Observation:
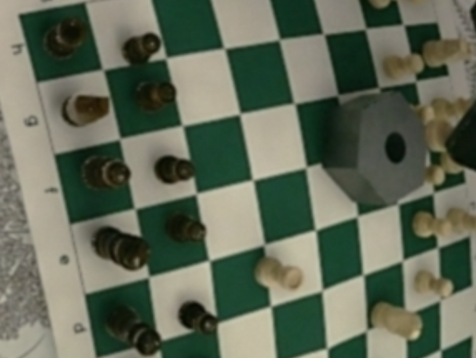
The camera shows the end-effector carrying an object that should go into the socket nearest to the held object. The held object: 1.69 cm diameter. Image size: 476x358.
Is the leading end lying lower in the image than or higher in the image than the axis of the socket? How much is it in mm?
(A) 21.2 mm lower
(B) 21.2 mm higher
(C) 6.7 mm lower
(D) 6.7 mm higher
D
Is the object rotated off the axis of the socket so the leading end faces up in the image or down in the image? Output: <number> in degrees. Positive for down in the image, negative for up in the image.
-1
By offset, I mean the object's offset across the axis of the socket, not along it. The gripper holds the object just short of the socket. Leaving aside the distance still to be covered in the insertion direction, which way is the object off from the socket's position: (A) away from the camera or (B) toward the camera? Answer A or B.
A
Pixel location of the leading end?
[434, 134]
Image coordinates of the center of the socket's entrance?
[395, 147]
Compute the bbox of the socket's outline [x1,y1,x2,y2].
[384, 132, 405, 163]
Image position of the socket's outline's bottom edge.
[396, 163]
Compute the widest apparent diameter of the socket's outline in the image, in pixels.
32 px
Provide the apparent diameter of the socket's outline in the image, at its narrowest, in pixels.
21 px
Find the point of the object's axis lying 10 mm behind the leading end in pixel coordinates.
[447, 134]
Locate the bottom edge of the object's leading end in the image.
[435, 151]
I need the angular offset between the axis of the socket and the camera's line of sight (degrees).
44°
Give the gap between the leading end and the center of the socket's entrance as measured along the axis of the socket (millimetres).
29.7 mm
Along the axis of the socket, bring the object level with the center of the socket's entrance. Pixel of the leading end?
[399, 135]
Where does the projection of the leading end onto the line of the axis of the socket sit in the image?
[430, 147]
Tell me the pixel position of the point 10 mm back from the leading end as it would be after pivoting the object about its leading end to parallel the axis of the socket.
[447, 134]
